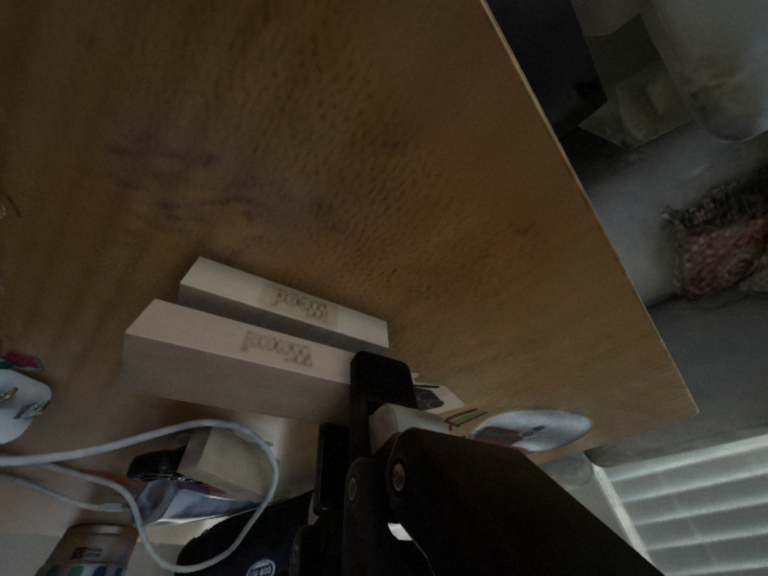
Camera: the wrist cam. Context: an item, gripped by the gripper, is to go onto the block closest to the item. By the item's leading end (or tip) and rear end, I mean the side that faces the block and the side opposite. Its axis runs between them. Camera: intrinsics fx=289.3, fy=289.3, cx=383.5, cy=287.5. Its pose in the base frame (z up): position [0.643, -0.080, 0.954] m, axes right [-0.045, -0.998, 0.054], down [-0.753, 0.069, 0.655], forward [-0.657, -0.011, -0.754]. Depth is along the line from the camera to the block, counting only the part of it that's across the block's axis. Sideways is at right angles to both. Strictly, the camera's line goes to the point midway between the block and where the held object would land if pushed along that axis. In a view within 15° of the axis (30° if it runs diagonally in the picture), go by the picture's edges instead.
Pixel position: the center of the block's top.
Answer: (287, 339)

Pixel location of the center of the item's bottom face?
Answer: (272, 356)

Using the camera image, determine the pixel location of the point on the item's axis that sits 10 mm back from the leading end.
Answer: (266, 379)

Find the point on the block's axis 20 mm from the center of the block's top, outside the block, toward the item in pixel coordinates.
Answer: (275, 388)

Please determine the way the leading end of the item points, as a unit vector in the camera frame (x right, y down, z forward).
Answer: [-0.12, -0.56, 0.82]

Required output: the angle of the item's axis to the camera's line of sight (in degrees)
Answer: 47.7 degrees

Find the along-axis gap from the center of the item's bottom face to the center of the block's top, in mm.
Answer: 7.4 mm

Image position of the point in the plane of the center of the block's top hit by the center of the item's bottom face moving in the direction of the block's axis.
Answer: (277, 340)

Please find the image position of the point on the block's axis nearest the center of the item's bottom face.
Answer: (283, 356)

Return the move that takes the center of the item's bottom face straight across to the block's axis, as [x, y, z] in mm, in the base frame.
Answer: [-0.1, -3.7, 0.0]

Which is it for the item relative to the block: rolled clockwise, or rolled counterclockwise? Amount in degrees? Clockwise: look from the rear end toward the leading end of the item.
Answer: counterclockwise, 1.0 degrees

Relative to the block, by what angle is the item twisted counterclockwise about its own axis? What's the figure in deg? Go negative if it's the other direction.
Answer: 1.0

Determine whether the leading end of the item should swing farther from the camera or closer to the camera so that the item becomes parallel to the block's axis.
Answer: closer

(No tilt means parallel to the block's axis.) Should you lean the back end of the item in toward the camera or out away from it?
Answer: away

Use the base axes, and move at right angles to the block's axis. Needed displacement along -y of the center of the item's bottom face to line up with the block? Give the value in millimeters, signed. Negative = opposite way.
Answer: 3.7

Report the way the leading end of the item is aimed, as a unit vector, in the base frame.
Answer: [-0.12, 0.08, -0.99]

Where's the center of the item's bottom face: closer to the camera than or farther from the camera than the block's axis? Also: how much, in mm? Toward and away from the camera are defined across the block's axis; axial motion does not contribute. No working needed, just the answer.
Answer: farther, 1.4 mm

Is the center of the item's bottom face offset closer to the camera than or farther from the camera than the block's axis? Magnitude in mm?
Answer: farther, 1.4 mm

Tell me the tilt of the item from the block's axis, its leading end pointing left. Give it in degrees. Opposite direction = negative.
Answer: 1.2

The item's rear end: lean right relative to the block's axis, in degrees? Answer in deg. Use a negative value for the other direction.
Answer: 1.2

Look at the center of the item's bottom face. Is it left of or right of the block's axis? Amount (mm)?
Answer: left, 3.4 mm

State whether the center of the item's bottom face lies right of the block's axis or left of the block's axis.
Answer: left
